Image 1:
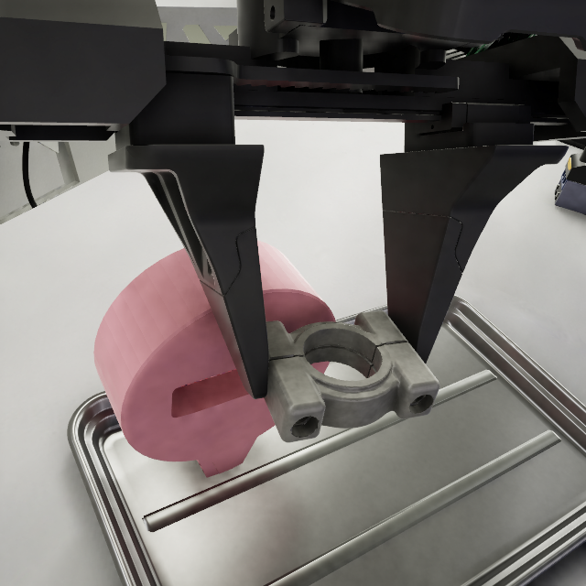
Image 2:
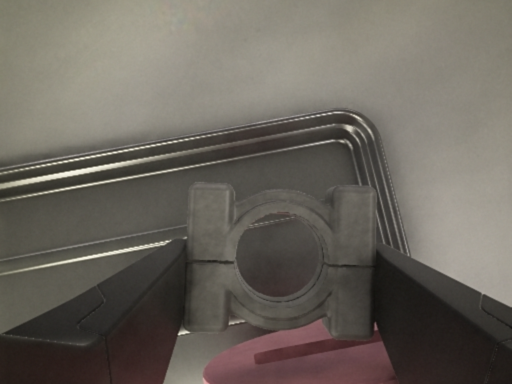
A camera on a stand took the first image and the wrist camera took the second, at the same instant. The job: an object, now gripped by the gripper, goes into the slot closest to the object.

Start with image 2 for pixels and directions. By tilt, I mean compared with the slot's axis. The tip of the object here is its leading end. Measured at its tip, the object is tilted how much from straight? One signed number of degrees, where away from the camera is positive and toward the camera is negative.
+4.6°

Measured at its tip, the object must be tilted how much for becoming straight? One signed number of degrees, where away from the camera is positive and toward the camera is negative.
-4.6°

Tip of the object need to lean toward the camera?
Yes

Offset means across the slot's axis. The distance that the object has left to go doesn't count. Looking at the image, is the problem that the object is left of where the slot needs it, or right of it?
It's left of it.

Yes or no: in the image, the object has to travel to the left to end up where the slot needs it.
No

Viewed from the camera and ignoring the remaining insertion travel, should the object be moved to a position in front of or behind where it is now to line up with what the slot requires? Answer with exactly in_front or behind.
behind

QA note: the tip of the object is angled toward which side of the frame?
Left
